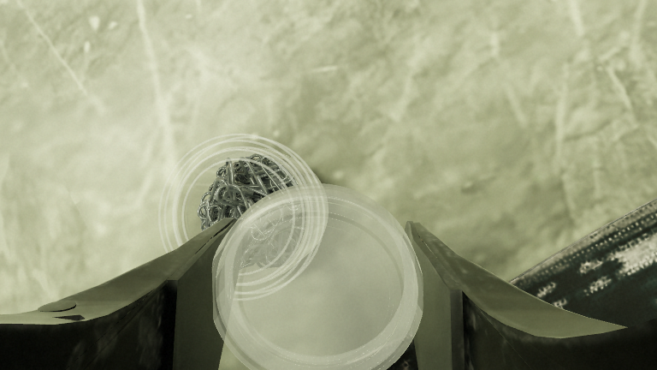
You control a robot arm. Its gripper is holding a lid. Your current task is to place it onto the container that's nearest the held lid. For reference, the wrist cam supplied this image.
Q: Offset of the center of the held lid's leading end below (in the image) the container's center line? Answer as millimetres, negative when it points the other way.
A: 17.1
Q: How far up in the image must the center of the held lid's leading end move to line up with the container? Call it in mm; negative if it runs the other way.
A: 17.1
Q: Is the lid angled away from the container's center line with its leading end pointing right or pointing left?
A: left
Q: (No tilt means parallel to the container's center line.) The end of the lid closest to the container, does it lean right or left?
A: It leans left.
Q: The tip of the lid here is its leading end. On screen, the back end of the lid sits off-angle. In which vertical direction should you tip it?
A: Up
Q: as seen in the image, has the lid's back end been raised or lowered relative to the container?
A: it's been lowered.
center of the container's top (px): (236, 216)
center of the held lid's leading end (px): (317, 279)
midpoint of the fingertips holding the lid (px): (320, 216)
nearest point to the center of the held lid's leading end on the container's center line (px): (214, 220)
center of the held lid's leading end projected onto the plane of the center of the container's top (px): (326, 267)
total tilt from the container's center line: 14 deg
